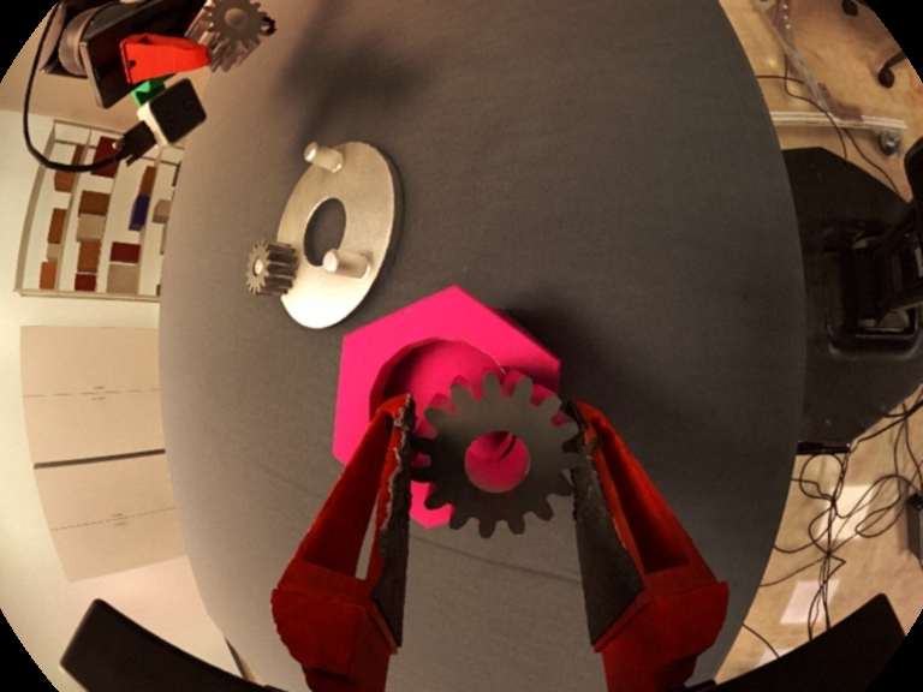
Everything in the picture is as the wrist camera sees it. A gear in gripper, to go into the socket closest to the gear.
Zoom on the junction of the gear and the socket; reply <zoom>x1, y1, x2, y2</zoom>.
<zoom>340, 240, 710, 610</zoom>
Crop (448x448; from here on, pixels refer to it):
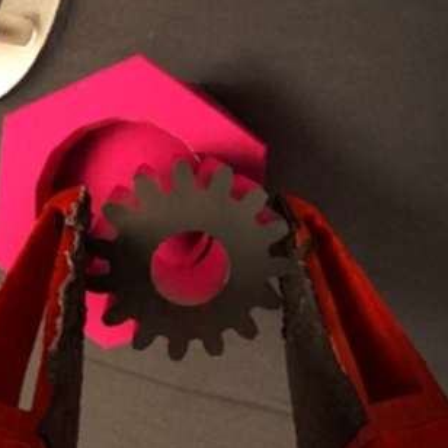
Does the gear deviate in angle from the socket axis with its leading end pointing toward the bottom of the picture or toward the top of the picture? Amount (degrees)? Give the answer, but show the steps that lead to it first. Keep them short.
Leading end at (182, 237)
20 mm back along its center line: (188, 260)
If it were straight, that would be at (182, 256)
The difference has a component of 3.8 px toward the bottom of the picture
At about 4.64 px/mm, that's 3.8 / 4.64 = 0.8 mm
Its rear end leans asin(0.8 / 20) = 2° that way, so its leading end points toward the top of the picture
Answer: up, 2 deg
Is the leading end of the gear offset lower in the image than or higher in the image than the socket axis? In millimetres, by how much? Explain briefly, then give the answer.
Leading end at (182, 237), socket at (121, 208)
Gap along the axis ≈ 1.8 mm
Pushed straight in, it lands at (182, 236)
Its miss has a component of 27.1 px toward the bottom of the picture
Scale that way ≈ 3.85 px/mm
Offset = 27.1 / 3.85 = 7.0 mm
Answer: lower, 7.0 mm
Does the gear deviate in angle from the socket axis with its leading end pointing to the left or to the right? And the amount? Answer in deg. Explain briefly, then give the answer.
Leading end at (182, 237)
20 mm back along its center line: (188, 260)
If it were straight, that would be at (182, 256)
The difference has a component of 5.9 px to the right
At about 4.85 px/mm, that's 5.9 / 4.85 = 1.2 mm
Its rear end leans asin(1.2 / 20) = 3° that way, so its leading end points to the left
Answer: left, 3 deg
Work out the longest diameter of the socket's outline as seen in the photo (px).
181 px
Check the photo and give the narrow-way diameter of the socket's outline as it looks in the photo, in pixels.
176 px
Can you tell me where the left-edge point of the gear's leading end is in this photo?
(98, 237)
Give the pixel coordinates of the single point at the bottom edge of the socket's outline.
(122, 295)
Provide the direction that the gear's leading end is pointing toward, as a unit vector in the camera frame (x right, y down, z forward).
[0.02, 0.01, 1.00]
